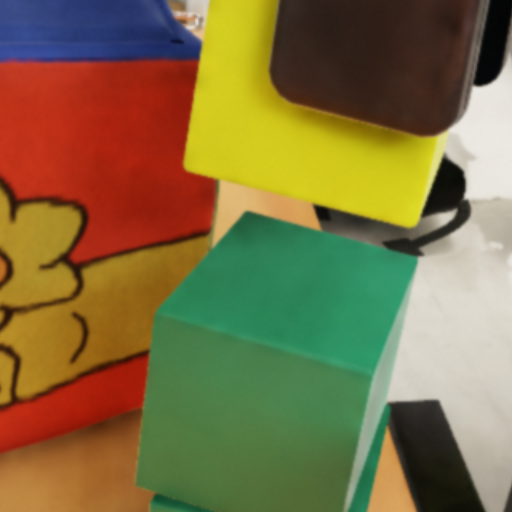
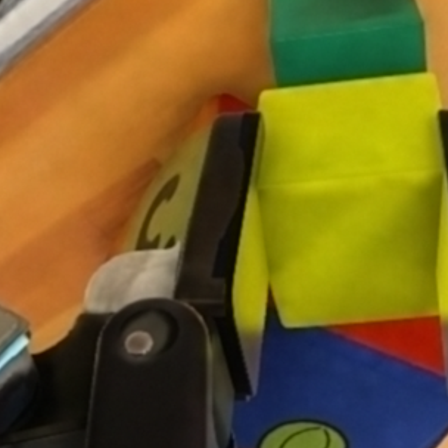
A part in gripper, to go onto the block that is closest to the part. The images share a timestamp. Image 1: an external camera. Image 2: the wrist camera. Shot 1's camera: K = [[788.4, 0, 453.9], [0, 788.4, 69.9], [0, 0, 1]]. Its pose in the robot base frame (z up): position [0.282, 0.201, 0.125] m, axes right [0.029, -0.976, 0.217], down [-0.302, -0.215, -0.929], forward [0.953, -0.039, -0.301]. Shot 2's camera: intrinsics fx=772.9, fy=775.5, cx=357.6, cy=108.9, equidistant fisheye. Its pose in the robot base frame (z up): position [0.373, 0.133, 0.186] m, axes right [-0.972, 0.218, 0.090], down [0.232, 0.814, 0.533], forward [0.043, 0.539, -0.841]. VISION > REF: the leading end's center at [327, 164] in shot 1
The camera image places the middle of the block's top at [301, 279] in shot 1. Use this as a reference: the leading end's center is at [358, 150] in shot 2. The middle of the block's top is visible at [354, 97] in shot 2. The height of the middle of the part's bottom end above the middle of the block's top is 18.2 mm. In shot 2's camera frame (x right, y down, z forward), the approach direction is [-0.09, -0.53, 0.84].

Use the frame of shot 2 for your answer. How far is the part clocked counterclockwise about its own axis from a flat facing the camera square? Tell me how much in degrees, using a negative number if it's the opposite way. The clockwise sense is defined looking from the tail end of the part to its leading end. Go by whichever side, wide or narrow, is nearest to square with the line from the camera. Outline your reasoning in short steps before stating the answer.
Across its leading end, its midline runs from [276, 159] to [442, 141]
Square to the camera, that would run from [274, 150] to [442, 150]
So it's rolled about 7° counterclockwise
So: +7
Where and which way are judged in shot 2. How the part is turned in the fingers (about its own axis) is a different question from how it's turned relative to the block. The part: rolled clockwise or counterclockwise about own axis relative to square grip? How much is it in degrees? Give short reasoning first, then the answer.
Across its leading end, its midline runs from [276, 159] to [442, 141]
Square in the fingers, that would run from [274, 151] to [442, 149]
So it's rolled about 6° counterclockwise
So: 6° counterclockwise
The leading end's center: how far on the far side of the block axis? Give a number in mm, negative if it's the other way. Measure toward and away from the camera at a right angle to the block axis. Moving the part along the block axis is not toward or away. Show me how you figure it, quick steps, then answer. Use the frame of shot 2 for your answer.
Shot 2: leading end at [358, 150], block at [354, 97]
Shot 1: leading end at [327, 164], block at [301, 279]
Let g be the gap along the axis, d the offset away from shot 2's camera, and s the offset to the right in shot 2
s ≈ -0.8 mm
In shot 2 it looks 9.1 mm out along the axis: 0.53 g + 0.85 d = 9.1
In shot 1 it looks 15.4 mm out along the axis: 0.83 g + 0.11 d - 0.55 s = 15.4
Solving: g = 18.1 mm, d = -0.6 mm
So: -0.6
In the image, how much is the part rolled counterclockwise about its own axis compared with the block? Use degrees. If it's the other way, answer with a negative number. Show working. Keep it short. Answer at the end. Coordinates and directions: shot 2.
Across its leading end, its midline runs from [276, 159] to [442, 141]
Matched to the block, that would run from [275, 156] to [442, 144]
So it's rolled about 2° counterclockwise
So: +2
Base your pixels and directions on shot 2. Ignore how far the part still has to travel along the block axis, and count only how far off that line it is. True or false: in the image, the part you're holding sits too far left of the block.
True
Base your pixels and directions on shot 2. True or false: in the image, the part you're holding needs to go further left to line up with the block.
False
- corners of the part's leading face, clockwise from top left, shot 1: [179, 172], [261, 112], [442, 158], [414, 233]
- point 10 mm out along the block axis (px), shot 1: [312, 218]
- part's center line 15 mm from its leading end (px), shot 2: [358, 206]
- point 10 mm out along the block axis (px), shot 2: [359, 126]
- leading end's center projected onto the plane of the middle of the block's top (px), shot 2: [350, 96]
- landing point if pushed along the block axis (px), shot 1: [306, 277]
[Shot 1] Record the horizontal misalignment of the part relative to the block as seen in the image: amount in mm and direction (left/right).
0.7 mm right
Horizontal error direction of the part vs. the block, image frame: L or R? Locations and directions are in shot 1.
R
